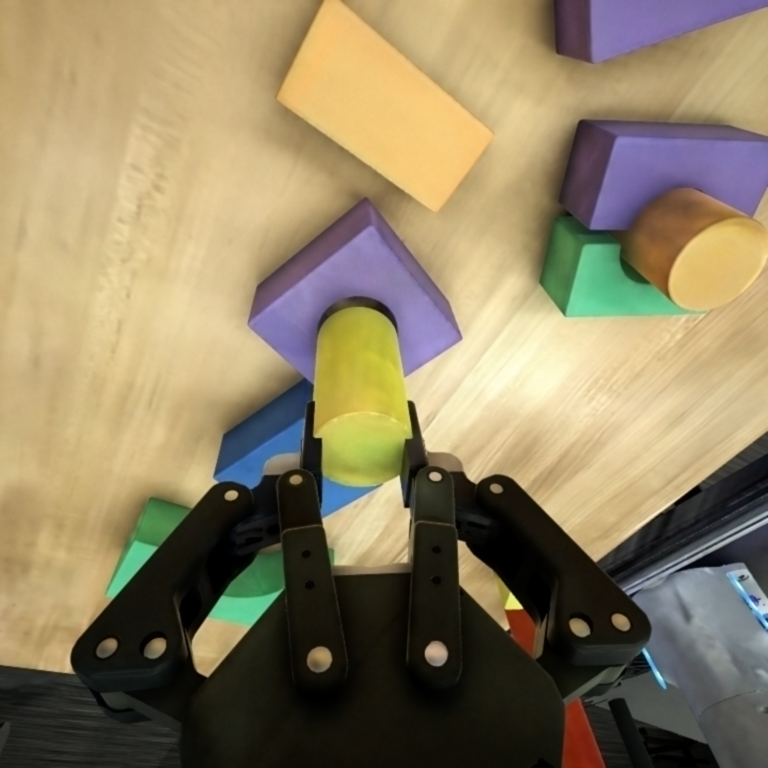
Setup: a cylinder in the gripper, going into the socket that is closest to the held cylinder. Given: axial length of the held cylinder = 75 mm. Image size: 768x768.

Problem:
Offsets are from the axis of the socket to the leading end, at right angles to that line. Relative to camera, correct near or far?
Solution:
Near
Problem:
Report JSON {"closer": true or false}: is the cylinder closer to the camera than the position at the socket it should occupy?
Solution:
{"closer": false}
